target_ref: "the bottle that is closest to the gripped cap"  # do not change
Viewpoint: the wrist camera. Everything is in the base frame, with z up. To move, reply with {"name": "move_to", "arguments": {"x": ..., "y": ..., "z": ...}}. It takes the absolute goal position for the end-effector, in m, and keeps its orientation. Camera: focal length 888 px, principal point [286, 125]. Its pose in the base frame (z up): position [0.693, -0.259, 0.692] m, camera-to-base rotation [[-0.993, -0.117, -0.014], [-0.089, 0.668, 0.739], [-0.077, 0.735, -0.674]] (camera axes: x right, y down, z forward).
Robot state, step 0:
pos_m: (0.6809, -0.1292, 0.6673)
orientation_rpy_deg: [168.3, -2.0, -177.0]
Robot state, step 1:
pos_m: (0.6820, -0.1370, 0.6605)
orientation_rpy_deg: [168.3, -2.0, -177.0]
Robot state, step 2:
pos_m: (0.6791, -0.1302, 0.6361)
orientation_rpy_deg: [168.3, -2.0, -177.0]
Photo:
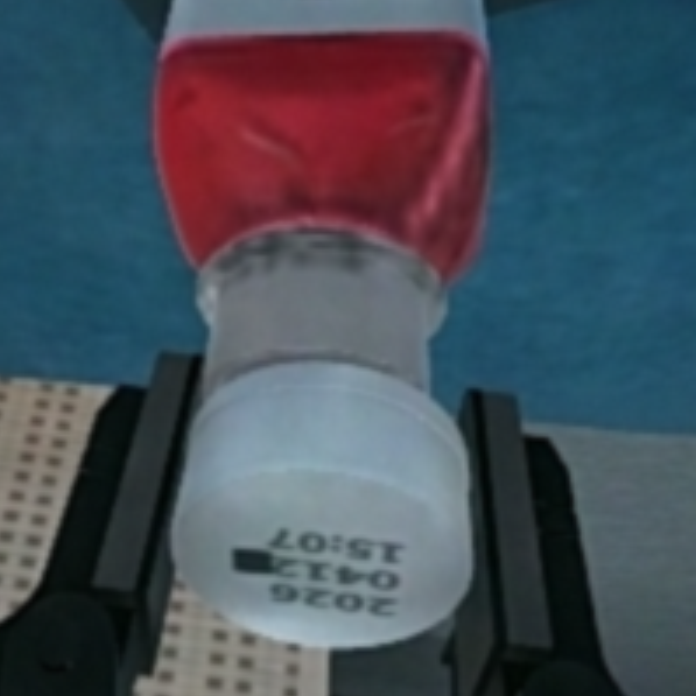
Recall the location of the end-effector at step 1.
(0.6820, -0.1370, 0.6605)
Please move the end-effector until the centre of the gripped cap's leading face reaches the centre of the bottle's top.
{"name": "move_to", "arguments": {"x": 0.6814, "y": -0.1325, "z": 0.6293}}
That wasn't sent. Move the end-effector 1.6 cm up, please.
{"name": "move_to", "arguments": {"x": 0.6791, "y": -0.1302, "z": 0.6521}}
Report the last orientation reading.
[168.3, -2.0, -177.0]
